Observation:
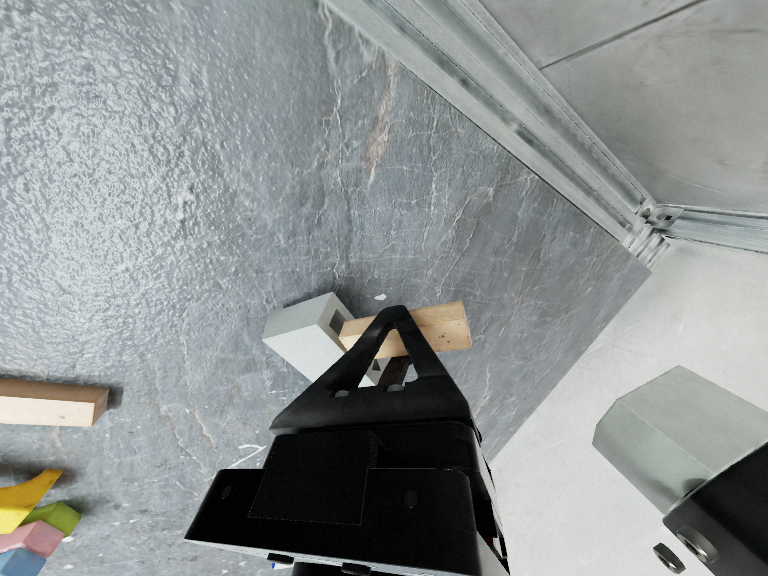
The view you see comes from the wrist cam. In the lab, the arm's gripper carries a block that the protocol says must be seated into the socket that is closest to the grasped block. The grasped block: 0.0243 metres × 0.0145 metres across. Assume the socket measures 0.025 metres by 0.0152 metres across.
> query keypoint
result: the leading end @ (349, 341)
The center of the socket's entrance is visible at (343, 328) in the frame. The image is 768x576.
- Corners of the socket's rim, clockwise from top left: (336, 308), (356, 331), (350, 349), (328, 325)
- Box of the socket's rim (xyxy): [328, 308, 356, 349]
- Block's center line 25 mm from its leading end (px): (384, 336)
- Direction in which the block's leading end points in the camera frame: [-0.92, 0.20, 0.34]
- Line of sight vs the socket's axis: 53 deg
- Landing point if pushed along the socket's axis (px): (346, 342)
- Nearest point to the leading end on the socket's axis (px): (347, 327)

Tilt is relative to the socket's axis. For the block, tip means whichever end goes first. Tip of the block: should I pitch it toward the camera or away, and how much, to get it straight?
Away, 6°

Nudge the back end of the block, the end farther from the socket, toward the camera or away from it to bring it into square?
Toward the camera

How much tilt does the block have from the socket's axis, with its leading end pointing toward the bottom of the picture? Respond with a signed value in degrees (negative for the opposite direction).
-4
